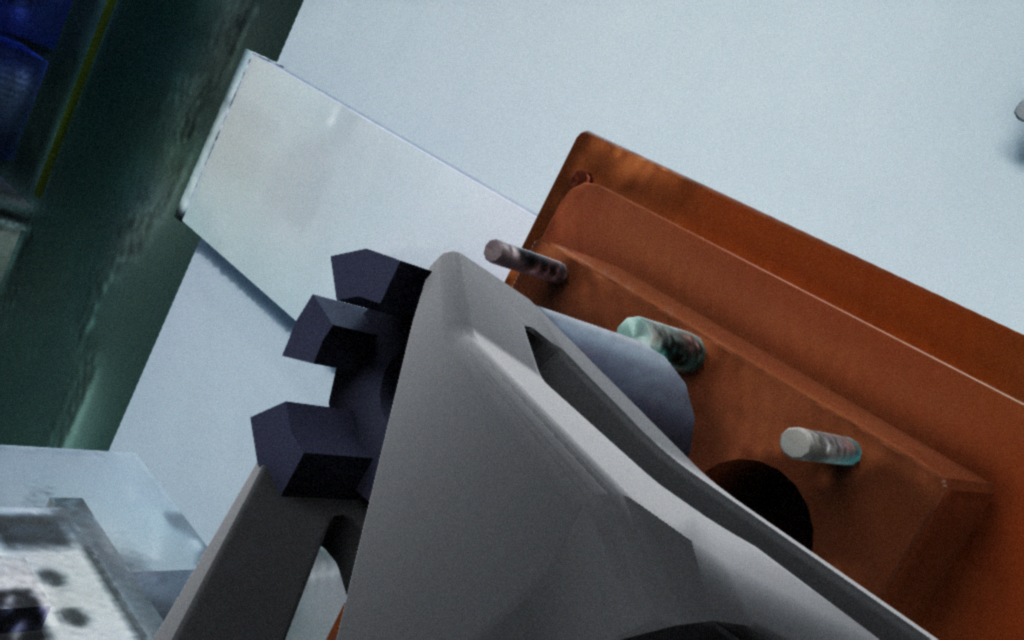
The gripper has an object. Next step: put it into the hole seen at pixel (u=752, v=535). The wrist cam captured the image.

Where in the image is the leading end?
[613, 428]
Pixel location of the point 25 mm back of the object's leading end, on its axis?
[529, 415]
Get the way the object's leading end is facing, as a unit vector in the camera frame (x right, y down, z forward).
[0.55, 0.17, 0.82]
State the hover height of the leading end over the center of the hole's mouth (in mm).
56.9
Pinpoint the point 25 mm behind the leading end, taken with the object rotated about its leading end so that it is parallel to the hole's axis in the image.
[516, 415]
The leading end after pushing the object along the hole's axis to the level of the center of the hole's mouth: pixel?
[762, 449]
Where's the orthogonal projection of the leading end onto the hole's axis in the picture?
[598, 538]
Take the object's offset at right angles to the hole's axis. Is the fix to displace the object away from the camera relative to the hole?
Yes
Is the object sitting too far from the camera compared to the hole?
No
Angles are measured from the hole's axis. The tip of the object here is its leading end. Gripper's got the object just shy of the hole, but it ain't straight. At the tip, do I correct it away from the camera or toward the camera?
Toward
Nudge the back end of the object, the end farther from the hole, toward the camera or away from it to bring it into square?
Away from it
